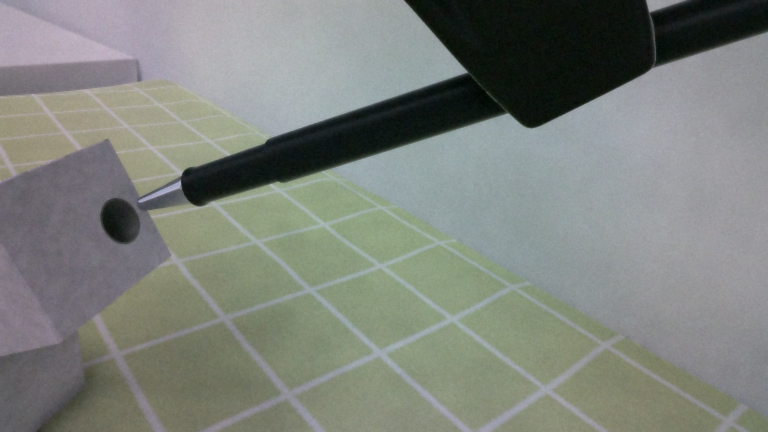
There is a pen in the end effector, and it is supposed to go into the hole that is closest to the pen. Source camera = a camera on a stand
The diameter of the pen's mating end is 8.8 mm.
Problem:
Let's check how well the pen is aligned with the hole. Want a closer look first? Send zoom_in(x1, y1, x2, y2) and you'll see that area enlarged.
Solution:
zoom_in(40, 110, 280, 350)
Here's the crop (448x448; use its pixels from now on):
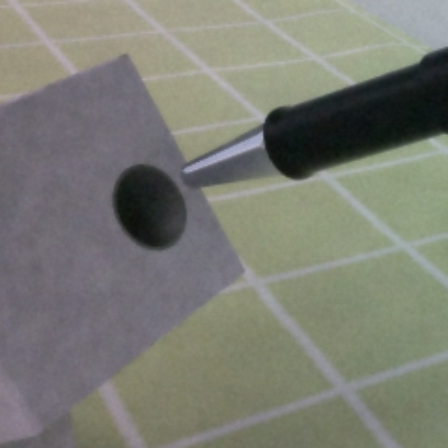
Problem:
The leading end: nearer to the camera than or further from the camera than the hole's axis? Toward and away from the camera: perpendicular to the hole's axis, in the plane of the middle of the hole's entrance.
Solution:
nearer
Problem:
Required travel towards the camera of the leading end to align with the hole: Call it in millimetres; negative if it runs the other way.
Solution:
-4.0
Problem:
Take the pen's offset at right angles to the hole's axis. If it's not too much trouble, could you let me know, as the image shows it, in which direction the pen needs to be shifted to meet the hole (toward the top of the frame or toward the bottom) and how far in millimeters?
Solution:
Toward the bottom of the frame, 2.2 mm
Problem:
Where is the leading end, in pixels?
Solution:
(189, 176)
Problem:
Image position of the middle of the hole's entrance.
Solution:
(150, 207)
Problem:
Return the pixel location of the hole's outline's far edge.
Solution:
(180, 197)
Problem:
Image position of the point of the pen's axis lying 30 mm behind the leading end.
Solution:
(394, 111)
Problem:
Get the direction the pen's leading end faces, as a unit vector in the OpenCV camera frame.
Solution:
[-0.91, 0.23, 0.36]
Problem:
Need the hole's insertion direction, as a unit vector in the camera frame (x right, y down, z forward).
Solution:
[-0.90, 0.24, 0.37]
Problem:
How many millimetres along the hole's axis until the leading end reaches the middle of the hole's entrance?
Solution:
11.6 mm
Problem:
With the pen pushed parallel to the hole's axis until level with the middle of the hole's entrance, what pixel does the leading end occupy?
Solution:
(120, 199)
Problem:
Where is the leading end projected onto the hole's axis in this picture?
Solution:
(218, 185)
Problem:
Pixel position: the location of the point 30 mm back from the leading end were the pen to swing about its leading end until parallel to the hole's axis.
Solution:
(392, 109)
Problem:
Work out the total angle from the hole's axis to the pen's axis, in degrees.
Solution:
1°
